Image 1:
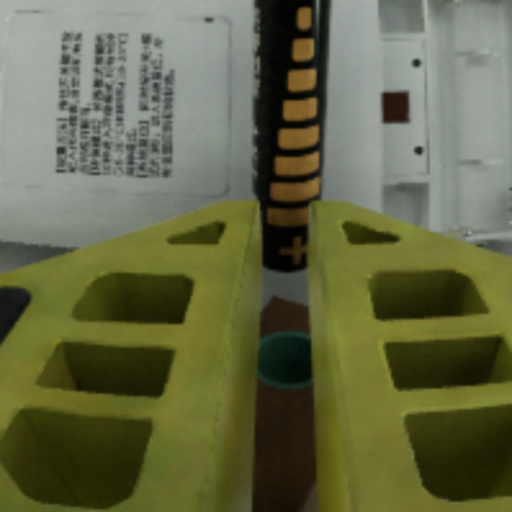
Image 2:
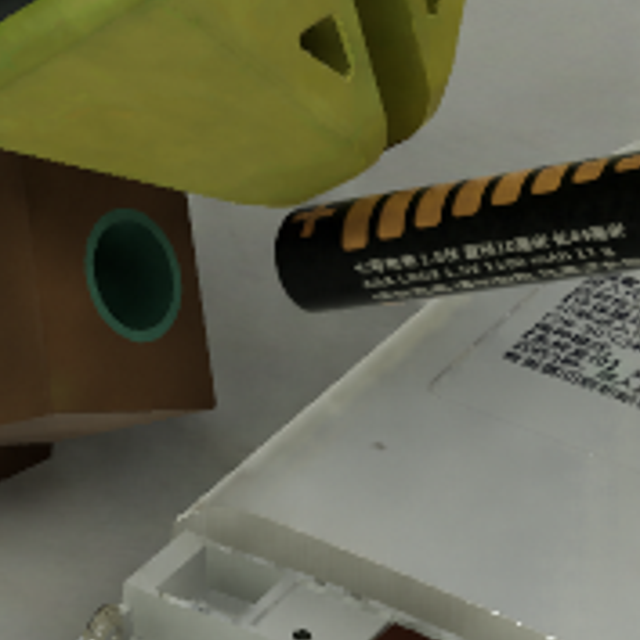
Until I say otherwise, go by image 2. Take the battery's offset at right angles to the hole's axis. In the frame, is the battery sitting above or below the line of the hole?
Below
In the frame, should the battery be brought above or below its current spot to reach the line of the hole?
Above
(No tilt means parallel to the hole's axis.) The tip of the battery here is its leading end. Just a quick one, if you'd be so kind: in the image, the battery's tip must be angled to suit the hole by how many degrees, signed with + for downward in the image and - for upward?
+3.9°
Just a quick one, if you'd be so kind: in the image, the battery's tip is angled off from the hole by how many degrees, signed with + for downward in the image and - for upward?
-3.9°
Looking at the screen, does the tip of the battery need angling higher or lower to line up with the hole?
Lower
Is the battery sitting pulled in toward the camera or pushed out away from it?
Pushed out away from the camera, 1.6 mm.
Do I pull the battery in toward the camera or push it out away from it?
Pull it in toward the camera, 1.6 mm.
